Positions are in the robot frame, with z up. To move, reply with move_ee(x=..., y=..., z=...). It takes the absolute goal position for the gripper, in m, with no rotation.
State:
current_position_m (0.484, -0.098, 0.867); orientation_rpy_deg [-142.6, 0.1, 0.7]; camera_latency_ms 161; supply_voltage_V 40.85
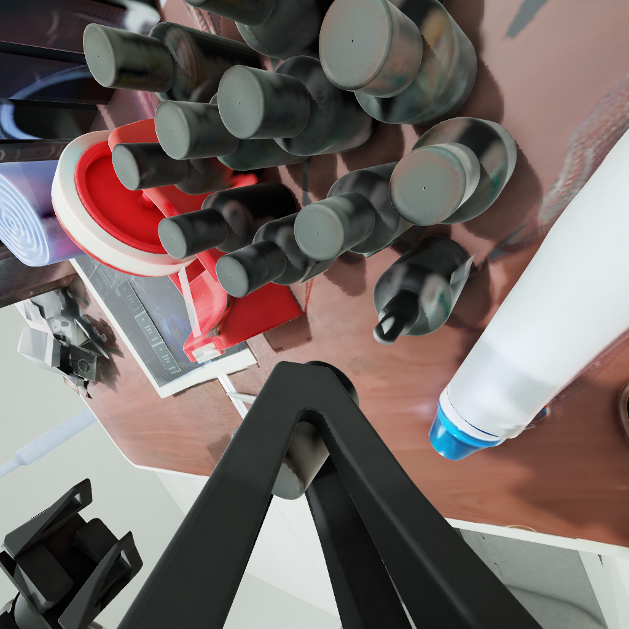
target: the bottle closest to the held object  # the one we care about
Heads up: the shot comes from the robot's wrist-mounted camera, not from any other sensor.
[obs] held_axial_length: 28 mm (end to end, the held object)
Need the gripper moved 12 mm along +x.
move_ee(x=0.496, y=-0.098, z=0.867)
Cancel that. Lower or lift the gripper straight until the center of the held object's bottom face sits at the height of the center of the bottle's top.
move_ee(x=0.484, y=-0.098, z=0.828)
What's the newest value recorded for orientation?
[-142.6, 0.1, 0.7]
